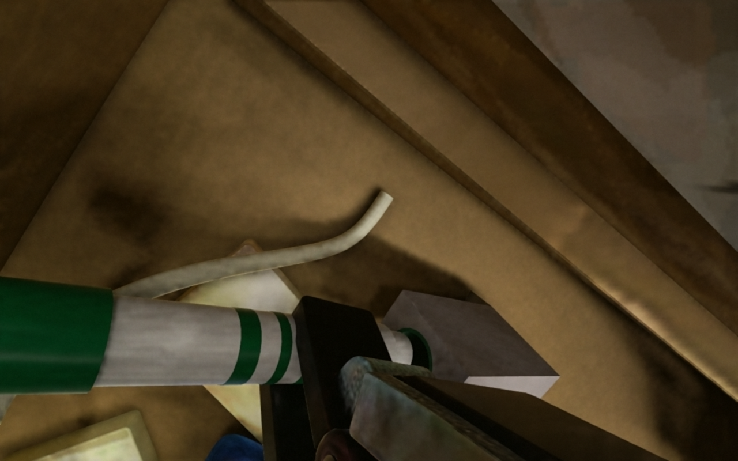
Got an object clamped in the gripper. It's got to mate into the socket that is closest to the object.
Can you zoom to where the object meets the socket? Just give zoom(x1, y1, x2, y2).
zoom(230, 221, 470, 461)
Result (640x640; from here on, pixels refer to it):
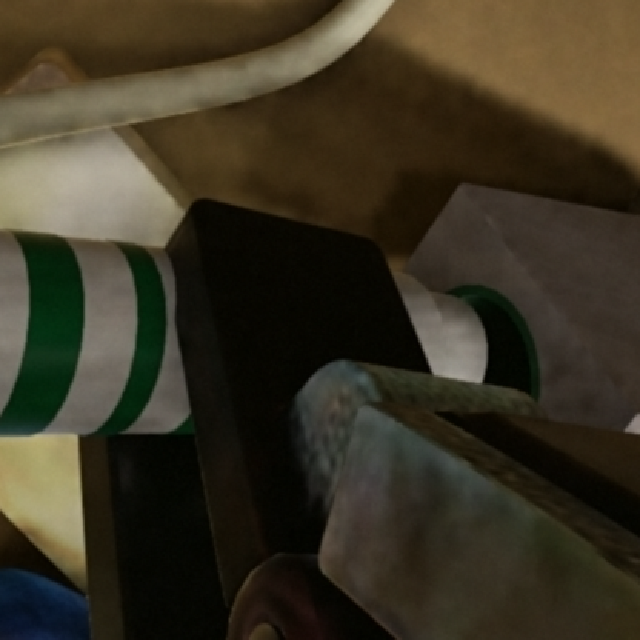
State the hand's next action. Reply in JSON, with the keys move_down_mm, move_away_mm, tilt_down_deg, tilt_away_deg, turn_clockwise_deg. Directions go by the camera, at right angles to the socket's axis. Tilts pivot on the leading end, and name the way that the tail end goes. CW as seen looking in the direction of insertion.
{"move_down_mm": 2.8, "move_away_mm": -1.5, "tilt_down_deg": 0, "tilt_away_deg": 0, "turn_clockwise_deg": 0}
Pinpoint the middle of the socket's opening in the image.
[469, 377]
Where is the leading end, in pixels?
[446, 351]
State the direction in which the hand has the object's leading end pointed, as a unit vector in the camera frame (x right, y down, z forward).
[0.75, 0.22, 0.63]
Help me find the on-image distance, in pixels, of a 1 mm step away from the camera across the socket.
6.2
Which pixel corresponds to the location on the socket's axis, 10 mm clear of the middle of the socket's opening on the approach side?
[408, 375]
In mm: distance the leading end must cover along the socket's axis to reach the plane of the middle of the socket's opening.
2.4 mm
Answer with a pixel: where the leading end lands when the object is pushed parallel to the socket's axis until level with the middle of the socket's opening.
[460, 352]
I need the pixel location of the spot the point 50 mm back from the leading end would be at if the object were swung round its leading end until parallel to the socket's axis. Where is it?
[58, 333]
